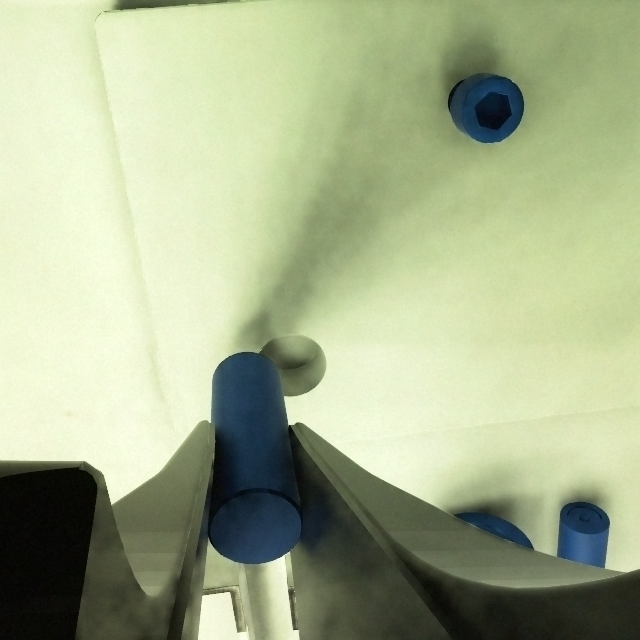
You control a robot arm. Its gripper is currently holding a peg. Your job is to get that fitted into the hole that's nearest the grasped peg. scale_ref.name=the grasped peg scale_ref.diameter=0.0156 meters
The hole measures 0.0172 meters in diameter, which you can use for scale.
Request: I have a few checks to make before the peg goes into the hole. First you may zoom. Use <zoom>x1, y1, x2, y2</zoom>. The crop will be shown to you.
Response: <zoom>50, 220, 370, 540</zoom>
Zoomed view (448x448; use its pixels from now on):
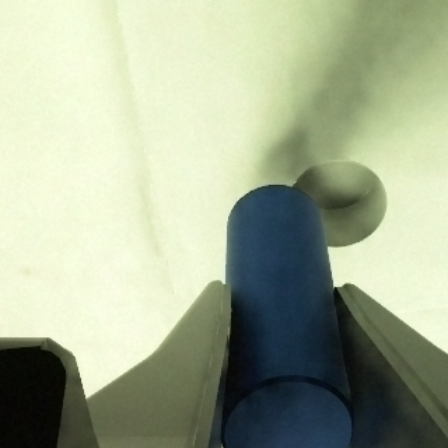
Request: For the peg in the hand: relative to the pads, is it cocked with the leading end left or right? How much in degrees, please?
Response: 0°
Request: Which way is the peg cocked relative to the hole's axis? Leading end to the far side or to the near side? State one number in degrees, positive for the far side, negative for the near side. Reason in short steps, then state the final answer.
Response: If it were straight, the peg would be seen about 30° from end-on
It's seen about 29° from end-on
Its back end leans 30 - 29 = 1° to the near side, so its leading end points to the far side
Answer: 1
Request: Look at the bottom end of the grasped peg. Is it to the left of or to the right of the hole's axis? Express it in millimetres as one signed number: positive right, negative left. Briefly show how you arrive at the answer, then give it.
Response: Leading end at [275, 226], hole at [337, 204]
Gap along the axis ≈ 10.1 mm
Pushed straight in, it lands at [274, 196]
Its miss has a component of 62.3 px left
Scale that way ≈ 5.77 px/mm
Offset = 62.3 / 5.77 = 10.8 mm
Answer: -10.8
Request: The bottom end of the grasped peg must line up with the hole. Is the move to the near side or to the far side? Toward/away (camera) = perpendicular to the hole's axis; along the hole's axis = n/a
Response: Far side
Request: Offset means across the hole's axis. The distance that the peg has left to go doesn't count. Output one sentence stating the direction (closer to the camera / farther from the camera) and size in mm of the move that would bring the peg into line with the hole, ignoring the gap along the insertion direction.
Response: Move it 2.7 mm farther from the camera.
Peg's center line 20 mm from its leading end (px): [279, 293]
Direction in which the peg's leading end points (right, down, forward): [-0.13, -0.40, 0.91]
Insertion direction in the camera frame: [-0.11, -0.42, 0.90]
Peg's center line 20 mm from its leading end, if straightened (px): [277, 296]
